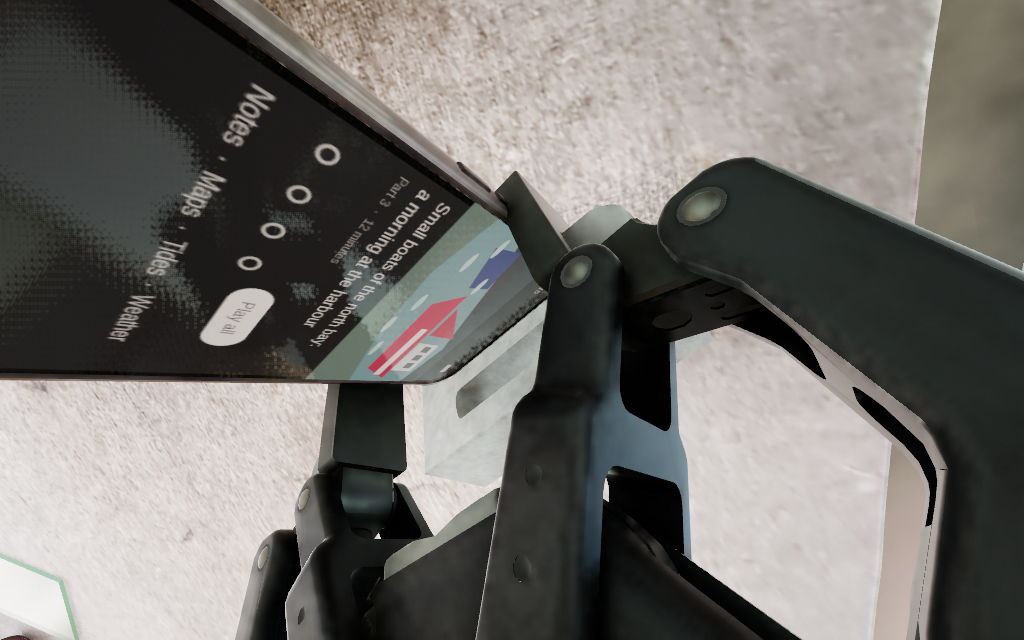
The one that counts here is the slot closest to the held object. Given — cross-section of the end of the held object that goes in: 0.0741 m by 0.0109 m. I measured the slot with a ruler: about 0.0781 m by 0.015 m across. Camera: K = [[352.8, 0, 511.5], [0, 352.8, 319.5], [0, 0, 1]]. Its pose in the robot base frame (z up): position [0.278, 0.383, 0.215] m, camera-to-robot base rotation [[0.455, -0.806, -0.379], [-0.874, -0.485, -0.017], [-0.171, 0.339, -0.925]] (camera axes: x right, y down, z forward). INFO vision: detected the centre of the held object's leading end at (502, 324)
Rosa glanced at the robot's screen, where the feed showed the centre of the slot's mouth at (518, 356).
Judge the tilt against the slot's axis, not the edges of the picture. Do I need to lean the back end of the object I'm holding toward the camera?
No.
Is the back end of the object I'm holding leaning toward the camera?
Yes.
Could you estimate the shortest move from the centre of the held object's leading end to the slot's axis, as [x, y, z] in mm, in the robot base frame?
[-7.7, 1.3, 2.0]
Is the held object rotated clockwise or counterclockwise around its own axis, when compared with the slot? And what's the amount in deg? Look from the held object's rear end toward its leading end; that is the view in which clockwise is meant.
0 degrees
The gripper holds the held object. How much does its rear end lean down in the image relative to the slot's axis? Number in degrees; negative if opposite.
10
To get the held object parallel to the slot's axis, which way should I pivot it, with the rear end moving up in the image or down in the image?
Up
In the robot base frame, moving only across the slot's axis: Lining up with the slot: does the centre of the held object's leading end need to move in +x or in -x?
-x
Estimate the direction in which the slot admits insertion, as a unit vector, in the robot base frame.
[-0.27, -0.81, -0.52]
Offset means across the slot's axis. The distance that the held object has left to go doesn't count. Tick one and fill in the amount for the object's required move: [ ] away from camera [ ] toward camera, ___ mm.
Away from camera, 1.8 mm
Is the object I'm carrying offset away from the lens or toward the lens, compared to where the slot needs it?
It's offset toward the lens.
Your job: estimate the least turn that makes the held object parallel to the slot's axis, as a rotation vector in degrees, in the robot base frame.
[-21, 7, 1]
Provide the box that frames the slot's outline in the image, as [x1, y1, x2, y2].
[454, 284, 602, 421]
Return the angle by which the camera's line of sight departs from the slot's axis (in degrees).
49
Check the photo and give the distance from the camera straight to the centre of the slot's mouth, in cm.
14.5 cm
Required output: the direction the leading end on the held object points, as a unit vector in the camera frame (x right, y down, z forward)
[0.53, 0.16, 0.83]
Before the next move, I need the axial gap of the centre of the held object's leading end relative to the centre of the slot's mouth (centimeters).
1.68
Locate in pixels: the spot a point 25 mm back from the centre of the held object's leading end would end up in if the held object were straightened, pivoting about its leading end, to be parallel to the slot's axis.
(450, 292)
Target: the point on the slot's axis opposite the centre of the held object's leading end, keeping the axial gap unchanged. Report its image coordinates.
(489, 340)
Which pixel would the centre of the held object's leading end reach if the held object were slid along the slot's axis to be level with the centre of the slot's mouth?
(530, 341)
